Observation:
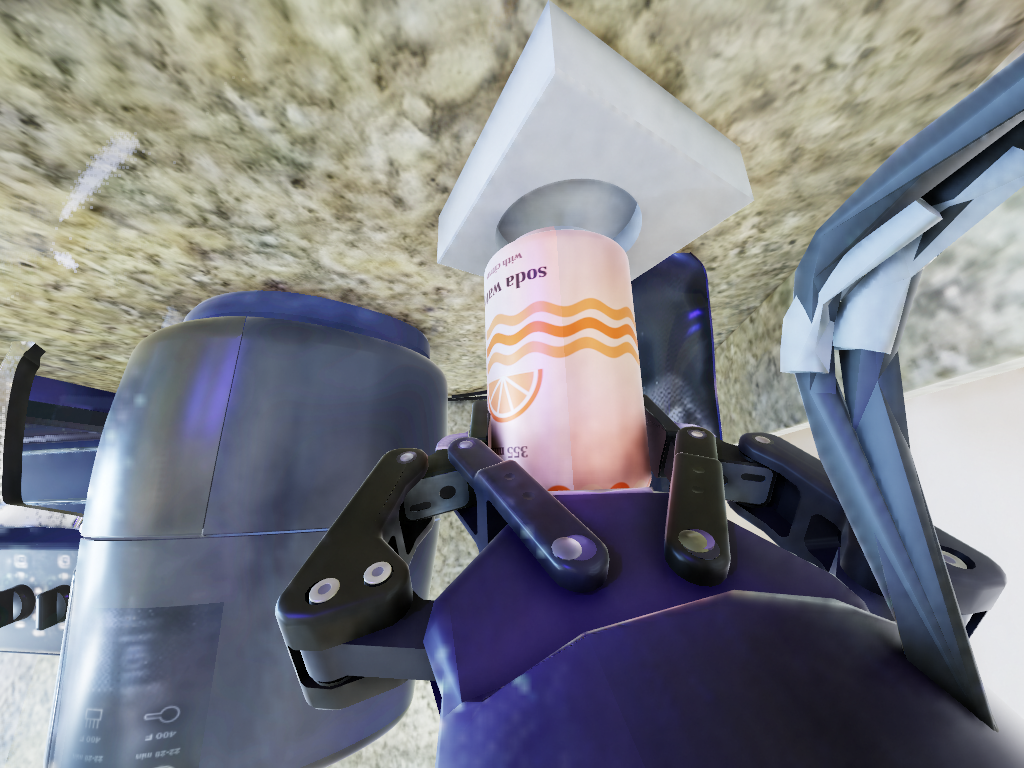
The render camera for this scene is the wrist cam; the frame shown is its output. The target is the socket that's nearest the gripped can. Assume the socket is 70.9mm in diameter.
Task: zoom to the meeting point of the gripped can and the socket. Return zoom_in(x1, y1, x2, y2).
zoom_in(280, 50, 830, 600)
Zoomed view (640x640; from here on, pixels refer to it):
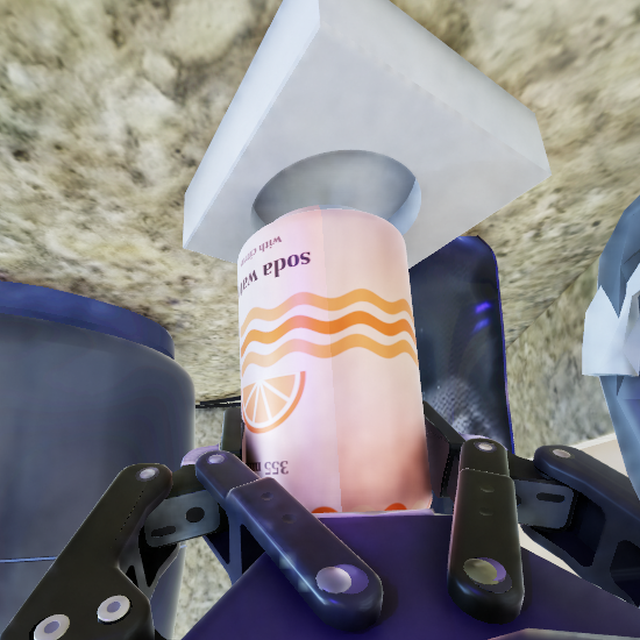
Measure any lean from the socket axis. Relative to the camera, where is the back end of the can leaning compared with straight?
Away from the camera
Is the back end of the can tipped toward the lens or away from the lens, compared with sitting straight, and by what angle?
Away from the lens, 7°
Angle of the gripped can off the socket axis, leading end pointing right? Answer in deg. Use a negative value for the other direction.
0
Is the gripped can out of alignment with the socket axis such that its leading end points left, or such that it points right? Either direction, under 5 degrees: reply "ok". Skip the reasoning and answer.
ok
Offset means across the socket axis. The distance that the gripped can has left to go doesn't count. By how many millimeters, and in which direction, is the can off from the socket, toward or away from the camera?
6 mm toward the camera
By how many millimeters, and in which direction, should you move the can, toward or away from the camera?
6 mm away from the camera
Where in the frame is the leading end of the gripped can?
(318, 238)
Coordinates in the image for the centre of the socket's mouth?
(333, 219)
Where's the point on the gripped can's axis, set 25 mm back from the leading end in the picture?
(322, 296)
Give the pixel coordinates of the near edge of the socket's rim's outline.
(330, 151)
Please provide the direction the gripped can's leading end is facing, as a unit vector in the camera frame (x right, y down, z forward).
[-0.04, -0.98, 0.18]
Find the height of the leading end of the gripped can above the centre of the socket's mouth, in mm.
13
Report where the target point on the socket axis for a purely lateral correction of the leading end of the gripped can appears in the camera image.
(335, 244)
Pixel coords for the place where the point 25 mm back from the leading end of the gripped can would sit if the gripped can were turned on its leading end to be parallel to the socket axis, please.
(322, 292)
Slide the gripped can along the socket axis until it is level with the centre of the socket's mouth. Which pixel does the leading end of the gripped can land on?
(316, 212)
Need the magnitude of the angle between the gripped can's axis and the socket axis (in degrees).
7
